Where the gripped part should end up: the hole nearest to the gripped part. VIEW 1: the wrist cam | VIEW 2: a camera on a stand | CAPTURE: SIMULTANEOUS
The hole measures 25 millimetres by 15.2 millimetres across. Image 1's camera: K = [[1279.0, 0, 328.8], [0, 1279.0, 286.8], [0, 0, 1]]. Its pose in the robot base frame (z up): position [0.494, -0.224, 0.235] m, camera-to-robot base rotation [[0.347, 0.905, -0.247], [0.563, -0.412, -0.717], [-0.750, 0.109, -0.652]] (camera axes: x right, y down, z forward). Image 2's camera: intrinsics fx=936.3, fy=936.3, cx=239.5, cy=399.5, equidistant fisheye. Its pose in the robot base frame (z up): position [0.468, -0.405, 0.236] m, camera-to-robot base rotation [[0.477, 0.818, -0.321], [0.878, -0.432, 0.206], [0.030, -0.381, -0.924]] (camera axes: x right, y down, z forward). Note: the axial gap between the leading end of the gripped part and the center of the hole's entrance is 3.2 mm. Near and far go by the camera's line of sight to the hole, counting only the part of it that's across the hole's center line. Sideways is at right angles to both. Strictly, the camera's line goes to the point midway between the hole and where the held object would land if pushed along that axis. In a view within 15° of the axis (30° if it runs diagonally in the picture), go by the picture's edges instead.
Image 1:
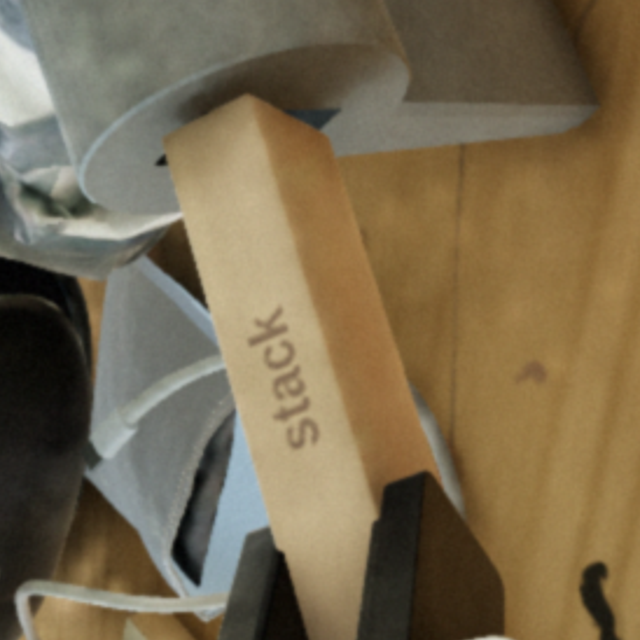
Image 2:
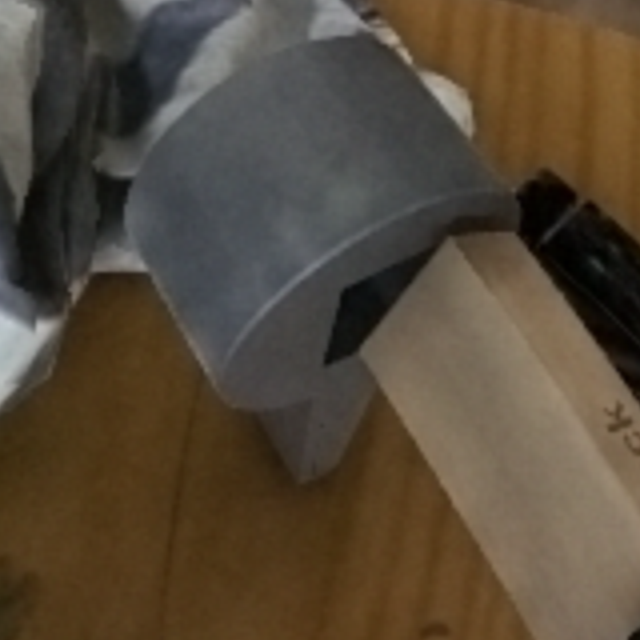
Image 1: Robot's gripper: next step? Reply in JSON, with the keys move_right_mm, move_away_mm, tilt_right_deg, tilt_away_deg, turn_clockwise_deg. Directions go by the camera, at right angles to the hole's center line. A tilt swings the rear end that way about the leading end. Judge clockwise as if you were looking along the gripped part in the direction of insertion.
{"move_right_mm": 0.1, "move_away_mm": 8.6, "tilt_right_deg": 4, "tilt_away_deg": 1, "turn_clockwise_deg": -27}

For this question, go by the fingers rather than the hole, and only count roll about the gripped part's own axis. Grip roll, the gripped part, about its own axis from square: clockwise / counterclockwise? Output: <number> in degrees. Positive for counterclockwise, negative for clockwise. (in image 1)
1
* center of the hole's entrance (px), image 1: [249, 136]
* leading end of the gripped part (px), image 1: [247, 135]
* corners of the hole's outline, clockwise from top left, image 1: [204, 112], [343, 108], [288, 158], [152, 166]
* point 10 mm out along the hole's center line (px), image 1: [272, 198]
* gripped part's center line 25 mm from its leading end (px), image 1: [298, 302]
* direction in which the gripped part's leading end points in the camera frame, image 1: [-0.29, -0.92, 0.26]
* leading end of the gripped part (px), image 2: [434, 290]
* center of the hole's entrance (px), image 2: [376, 310]
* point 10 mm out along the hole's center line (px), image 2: [414, 367]
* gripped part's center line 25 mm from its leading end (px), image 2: [535, 439]
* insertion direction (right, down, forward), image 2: [-0.48, -0.82, 0.32]
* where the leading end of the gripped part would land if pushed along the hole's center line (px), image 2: [421, 272]
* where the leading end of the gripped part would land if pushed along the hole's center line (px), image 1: [240, 115]

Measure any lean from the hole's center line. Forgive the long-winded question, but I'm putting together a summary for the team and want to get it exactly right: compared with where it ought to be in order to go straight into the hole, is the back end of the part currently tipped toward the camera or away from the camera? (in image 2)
Toward

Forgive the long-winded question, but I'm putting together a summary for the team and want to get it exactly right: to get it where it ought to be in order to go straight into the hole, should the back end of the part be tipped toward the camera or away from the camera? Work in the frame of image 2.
Away

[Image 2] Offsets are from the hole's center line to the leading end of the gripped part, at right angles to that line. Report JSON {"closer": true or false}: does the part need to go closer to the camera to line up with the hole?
{"closer": false}

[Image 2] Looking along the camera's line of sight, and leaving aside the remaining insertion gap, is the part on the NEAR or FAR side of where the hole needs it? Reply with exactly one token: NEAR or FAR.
NEAR
